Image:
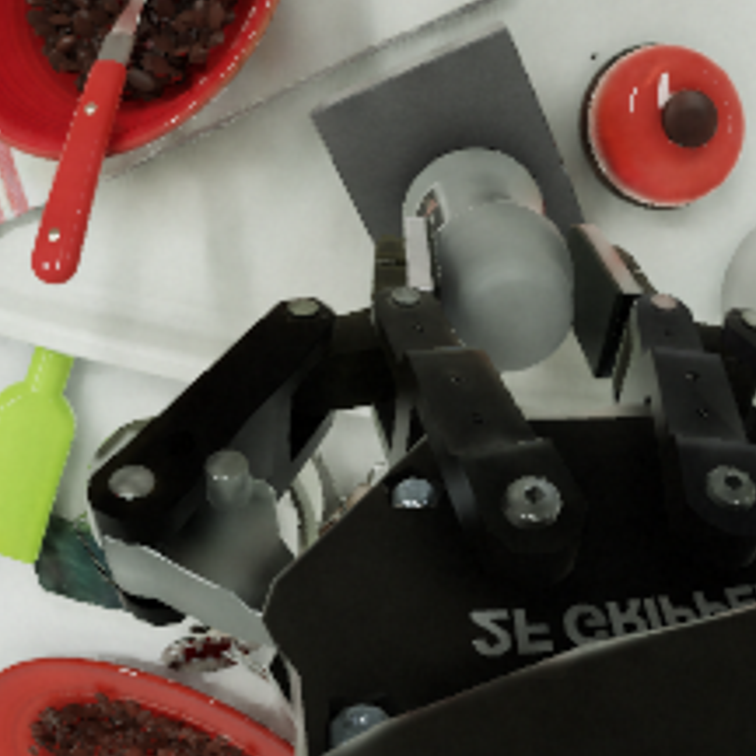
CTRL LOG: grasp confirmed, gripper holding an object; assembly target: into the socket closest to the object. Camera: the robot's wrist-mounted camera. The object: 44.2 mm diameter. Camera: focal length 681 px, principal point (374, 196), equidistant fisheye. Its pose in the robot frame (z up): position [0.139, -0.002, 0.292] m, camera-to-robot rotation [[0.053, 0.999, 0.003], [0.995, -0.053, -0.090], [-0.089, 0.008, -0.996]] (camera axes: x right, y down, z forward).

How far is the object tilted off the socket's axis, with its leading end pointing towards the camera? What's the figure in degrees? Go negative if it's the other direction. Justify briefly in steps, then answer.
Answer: Leading end at (472, 216)
50 mm back along its center line: (499, 284)
If it were straight, that would be at (479, 288)
The difference has a component of 1.3 px towards the camera
At about 3.64 px/mm, that's 1.3 / 3.64 = 0.4 mm
Its rear end leans asin(0.4 / 50) = 0° that way
Answer: 0

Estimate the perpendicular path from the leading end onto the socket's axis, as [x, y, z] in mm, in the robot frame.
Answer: [2.0, 0.8, -0.6]

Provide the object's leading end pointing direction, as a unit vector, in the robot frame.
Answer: [-0.30, -0.06, -0.95]

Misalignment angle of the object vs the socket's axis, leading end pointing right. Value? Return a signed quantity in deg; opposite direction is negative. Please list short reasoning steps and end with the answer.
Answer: Leading end at (472, 216)
50 mm back along its center line: (499, 284)
If it were straight, that would be at (479, 288)
The difference has a component of 20.3 px right
At about 4.07 px/mm, that's 20.3 / 4.07 = 5.0 mm
Its rear end leans asin(5.0 / 50) = 6° that way, so its leading end points left
Answer: -6

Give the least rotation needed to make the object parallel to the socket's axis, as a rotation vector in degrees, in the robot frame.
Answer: [5, 1, -2]
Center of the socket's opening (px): (474, 215)
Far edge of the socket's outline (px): (480, 278)
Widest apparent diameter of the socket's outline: 141 px
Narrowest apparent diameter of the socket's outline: 131 px
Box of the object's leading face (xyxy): [402, 147, 541, 280]
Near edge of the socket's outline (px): (468, 147)

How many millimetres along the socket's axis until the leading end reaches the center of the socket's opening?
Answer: Can't tell exactly at this size: probably 0 to 22 mm. A closer look would settle it.
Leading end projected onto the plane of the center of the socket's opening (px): (472, 209)
